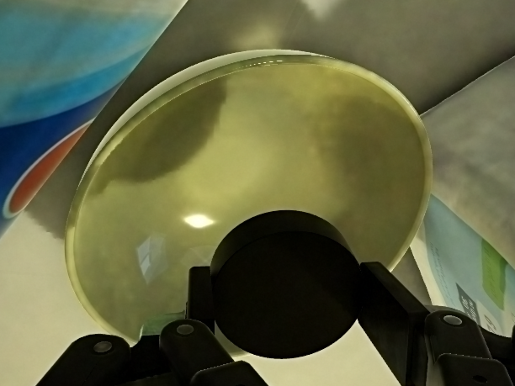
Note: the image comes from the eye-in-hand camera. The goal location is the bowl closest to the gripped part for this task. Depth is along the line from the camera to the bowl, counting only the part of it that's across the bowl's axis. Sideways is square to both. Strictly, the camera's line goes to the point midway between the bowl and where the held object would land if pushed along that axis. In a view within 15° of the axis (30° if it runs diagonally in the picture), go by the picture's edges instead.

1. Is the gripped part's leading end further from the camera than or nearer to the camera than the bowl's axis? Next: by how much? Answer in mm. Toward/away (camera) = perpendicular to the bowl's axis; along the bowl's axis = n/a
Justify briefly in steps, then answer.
Leading end at (281, 273), bowl at (260, 237)
Gap along the axis ≈ 19.9 mm
Pushed straight in, it lands at (261, 235)
Its miss has a component of 1.5 px nearer to the camera
Scale that way ≈ 1.88 px/mm
Offset = 1.5 / 1.88 = 0.8 mm
=> 0.8 mm nearer
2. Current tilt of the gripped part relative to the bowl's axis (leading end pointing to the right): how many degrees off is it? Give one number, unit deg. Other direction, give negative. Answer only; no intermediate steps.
+6
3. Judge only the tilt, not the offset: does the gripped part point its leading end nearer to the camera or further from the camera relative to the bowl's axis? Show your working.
Leading end at (281, 273)
10 mm back along its center line: (286, 291)
If it were straight, that would be at (292, 295)
The difference has a component of 5.1 px nearer to the camera
At about 1.93 px/mm, that's 5.1 / 1.93 = 2.6 mm
Its back end leans asin(2.6 / 10) = 15° that way, so its leading end points further from the camera
=> Further
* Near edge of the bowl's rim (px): (186, 90)
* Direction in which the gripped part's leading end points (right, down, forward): [-0.04, -0.39, 0.92]
